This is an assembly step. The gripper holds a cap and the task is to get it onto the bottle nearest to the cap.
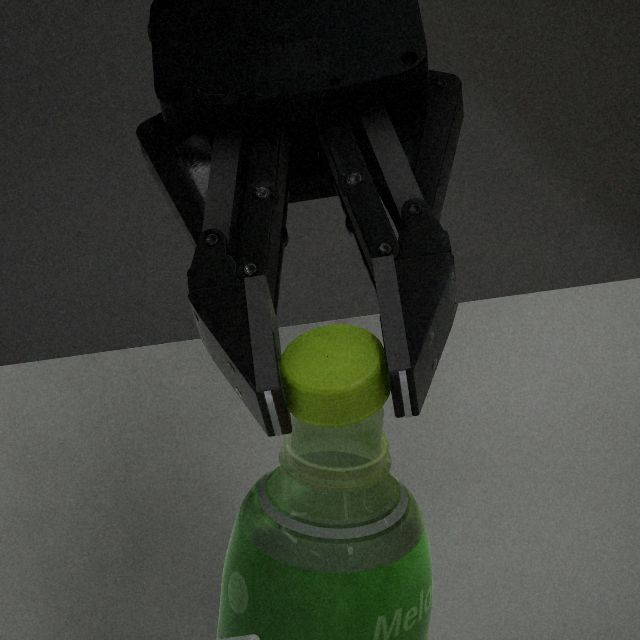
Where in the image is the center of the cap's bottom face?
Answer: (337, 389)
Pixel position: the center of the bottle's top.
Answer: (338, 410)
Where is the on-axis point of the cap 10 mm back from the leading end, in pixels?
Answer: (332, 363)
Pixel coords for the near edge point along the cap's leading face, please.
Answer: (337, 427)
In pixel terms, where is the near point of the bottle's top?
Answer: (336, 434)
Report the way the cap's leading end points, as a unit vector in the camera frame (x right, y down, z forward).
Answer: [0.15, 0.76, 0.64]
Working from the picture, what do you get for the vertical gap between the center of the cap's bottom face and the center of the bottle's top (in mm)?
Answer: 6.5 mm
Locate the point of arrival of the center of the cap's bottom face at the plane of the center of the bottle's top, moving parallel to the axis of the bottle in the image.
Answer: (336, 410)
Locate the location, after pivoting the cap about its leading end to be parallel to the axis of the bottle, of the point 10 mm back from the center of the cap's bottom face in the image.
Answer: (339, 358)
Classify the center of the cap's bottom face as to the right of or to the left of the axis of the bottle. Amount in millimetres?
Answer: left, 0.5 mm
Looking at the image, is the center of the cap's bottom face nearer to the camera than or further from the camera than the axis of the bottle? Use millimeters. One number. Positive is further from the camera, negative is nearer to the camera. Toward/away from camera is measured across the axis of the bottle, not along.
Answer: 0.0
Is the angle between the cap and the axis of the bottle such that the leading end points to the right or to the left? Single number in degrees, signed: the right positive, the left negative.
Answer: +10.7
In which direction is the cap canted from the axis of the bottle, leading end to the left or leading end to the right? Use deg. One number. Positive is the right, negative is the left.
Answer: +10.7
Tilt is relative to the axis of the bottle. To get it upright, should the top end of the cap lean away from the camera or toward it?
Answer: away
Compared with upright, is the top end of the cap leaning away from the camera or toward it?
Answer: toward
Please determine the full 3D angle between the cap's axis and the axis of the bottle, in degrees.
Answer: 16.2°
